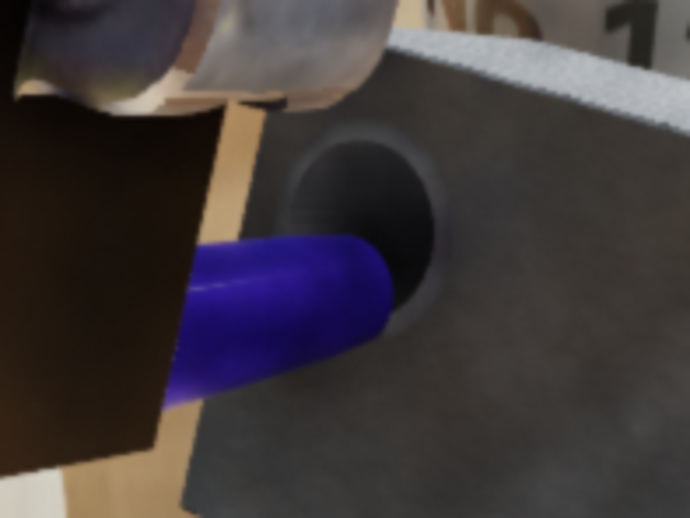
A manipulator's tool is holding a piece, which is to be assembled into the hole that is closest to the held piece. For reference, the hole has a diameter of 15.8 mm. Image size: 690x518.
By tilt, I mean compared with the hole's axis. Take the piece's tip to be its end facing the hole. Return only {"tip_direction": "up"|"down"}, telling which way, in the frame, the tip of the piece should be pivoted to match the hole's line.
{"tip_direction": "down"}
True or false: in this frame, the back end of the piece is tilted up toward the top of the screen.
False
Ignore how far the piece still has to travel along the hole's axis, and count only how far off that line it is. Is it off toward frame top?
No
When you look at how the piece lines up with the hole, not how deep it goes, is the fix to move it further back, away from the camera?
Yes
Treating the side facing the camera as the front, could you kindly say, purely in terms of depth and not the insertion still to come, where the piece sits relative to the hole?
In front of it
